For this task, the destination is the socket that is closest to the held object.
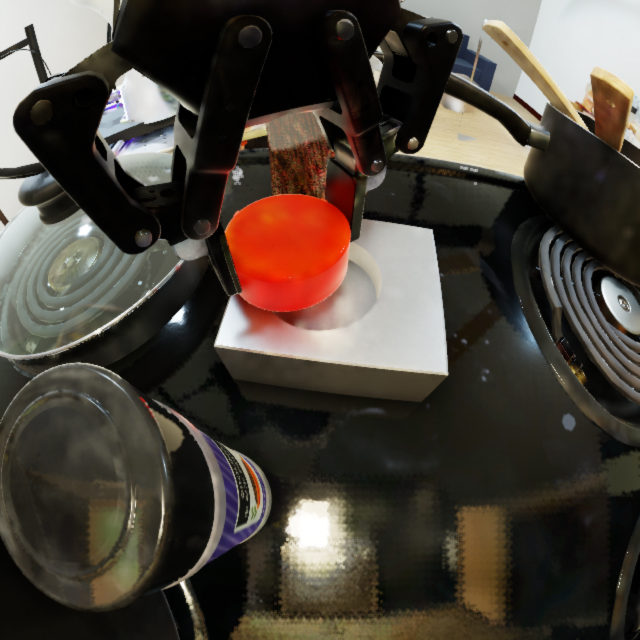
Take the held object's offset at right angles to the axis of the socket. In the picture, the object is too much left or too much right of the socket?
Too much left
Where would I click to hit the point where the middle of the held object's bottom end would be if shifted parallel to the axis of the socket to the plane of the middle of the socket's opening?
[289, 265]
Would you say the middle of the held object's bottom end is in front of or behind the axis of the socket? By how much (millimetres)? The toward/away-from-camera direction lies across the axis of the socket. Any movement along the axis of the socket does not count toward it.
8 mm behind
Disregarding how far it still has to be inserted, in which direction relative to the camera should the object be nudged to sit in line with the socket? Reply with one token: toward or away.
toward
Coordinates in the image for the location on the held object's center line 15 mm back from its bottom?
[287, 241]
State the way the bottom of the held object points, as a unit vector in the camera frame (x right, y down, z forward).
[-0.01, 0.53, 0.85]
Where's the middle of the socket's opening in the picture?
[321, 277]
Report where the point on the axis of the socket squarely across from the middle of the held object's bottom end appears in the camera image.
[321, 275]
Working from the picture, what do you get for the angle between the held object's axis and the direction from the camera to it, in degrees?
42.1
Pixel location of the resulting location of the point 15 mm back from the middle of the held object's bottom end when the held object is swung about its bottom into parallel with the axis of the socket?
[287, 241]
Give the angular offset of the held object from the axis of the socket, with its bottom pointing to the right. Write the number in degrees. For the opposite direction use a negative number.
0.6
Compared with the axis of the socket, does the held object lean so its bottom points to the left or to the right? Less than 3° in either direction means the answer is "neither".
neither
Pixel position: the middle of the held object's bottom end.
[289, 264]
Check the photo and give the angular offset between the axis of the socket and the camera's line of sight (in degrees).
39.2
